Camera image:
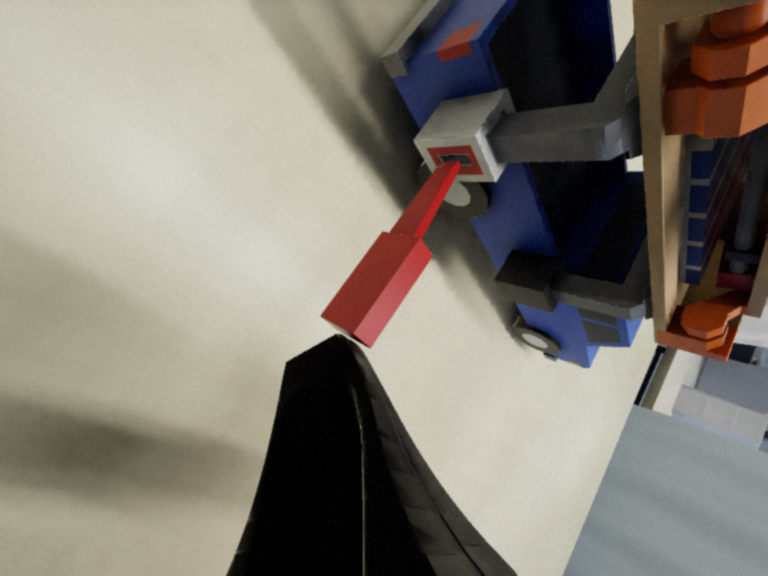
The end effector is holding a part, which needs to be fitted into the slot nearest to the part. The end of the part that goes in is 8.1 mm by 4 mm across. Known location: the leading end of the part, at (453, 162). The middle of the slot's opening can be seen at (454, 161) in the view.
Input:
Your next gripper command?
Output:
Move the part 0.89 cm away from the camera. Then slide it straight in.
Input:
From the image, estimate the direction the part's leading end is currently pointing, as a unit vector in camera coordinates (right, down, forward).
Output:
[0.56, -0.79, 0.25]
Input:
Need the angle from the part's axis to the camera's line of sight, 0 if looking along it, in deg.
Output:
54 degrees
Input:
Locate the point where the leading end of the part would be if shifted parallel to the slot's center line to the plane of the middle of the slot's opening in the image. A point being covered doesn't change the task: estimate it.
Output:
(463, 148)
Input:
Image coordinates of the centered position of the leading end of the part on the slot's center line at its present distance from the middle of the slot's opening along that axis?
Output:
(444, 174)
